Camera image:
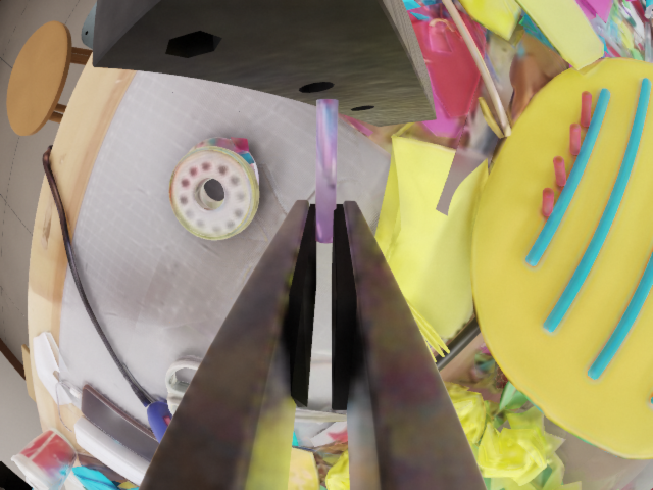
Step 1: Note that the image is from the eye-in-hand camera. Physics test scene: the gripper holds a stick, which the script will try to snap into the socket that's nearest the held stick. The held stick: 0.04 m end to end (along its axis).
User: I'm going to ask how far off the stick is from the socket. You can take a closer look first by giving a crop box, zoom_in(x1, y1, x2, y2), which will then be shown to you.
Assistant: zoom_in(240, 60, 410, 230)
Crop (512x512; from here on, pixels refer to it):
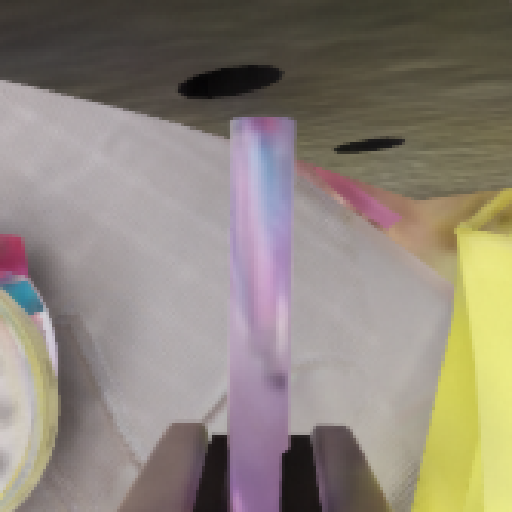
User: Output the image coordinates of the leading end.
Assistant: [263, 119]
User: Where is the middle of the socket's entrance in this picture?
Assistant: [230, 82]
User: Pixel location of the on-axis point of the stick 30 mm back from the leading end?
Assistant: [258, 439]
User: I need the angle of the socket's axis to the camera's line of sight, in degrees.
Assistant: 74°
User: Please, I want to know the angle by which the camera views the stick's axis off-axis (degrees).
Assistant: 82°
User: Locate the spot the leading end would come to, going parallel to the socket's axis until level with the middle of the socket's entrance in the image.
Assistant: [258, 91]
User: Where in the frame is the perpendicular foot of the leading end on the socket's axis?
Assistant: [234, 112]
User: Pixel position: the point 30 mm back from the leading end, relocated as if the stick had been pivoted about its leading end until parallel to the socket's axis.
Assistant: [309, 441]
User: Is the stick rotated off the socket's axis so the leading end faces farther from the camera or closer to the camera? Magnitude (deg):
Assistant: Closer, 5°
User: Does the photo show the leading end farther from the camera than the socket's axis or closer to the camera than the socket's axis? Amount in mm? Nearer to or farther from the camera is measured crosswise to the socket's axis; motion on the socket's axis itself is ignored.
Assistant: Farther, 4.4 mm
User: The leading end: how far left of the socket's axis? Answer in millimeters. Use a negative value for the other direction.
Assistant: -2.4
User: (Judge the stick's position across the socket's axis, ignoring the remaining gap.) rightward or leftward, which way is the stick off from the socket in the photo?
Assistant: rightward
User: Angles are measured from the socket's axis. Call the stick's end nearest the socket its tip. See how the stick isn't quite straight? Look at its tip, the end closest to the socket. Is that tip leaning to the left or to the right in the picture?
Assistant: Right
